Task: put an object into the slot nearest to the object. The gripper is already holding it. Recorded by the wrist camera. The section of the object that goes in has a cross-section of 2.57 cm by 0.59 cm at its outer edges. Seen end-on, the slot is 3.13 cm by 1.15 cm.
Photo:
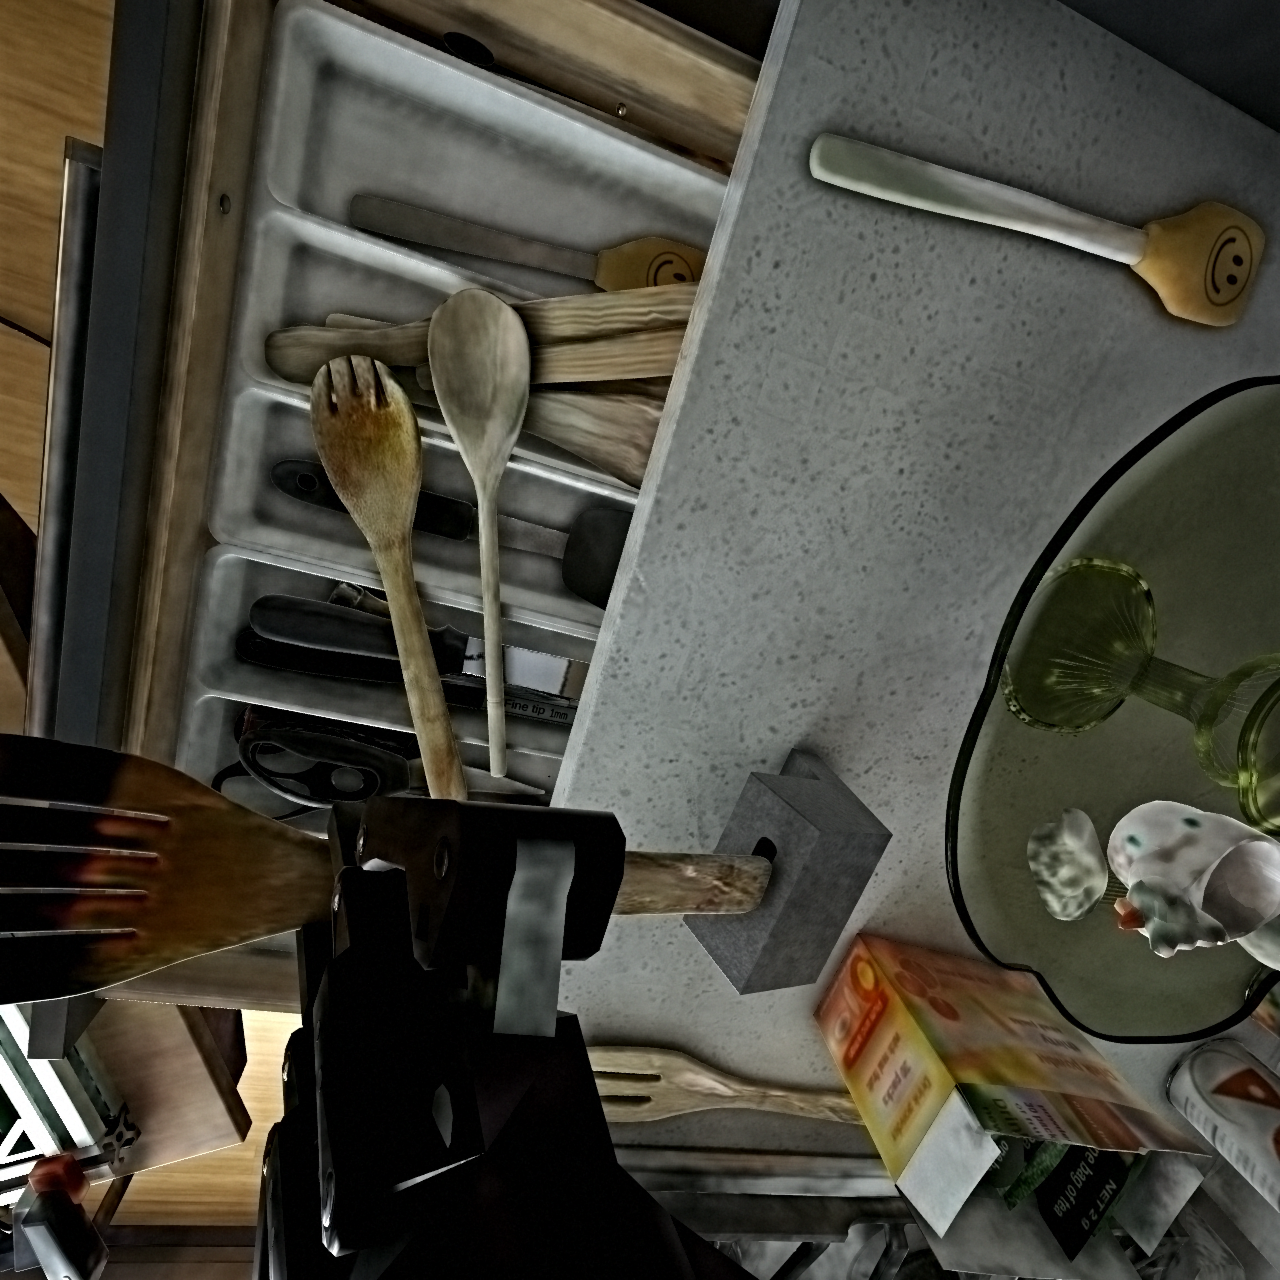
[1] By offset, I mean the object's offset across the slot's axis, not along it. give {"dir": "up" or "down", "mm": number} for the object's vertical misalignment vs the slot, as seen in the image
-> {"dir": "down", "mm": 5.9}
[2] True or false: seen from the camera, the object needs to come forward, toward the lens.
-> False
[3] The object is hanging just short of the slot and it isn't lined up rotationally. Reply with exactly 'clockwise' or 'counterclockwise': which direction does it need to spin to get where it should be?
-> clockwise
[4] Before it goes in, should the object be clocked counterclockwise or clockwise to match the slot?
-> clockwise
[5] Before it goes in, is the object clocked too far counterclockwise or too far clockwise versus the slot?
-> counterclockwise
